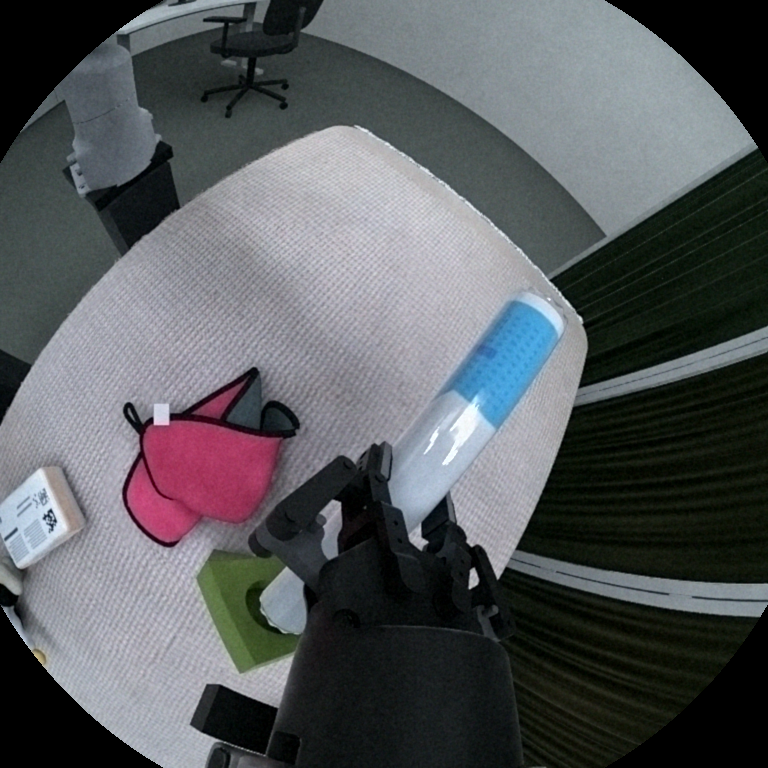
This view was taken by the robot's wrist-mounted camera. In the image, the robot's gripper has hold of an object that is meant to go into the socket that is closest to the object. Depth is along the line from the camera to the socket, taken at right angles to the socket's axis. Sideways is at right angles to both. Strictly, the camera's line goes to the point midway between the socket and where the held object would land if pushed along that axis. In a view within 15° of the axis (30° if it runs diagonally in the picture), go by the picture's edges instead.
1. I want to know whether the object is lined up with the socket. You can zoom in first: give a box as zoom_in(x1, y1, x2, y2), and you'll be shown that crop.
zoom_in(170, 440, 440, 710)
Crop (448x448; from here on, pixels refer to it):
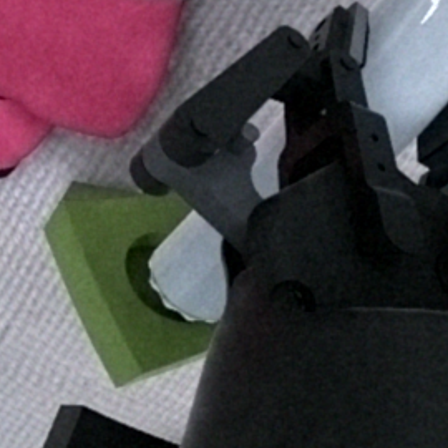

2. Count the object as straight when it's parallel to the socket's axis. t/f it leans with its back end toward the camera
false

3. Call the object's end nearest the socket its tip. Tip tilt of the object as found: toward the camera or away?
As found, the tip is tilted 8° toward the camera.

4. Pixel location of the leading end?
(189,284)

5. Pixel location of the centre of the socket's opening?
(174,275)

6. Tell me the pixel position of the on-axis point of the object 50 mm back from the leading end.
(247,229)

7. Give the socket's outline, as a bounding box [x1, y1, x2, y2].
[125, 232, 219, 322]

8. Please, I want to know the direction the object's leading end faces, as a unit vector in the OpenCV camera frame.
[-0.63, 0.78, -0.01]

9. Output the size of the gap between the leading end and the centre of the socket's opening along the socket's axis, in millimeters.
5.0 mm

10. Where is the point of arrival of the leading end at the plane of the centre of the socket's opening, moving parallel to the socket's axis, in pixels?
(184,288)
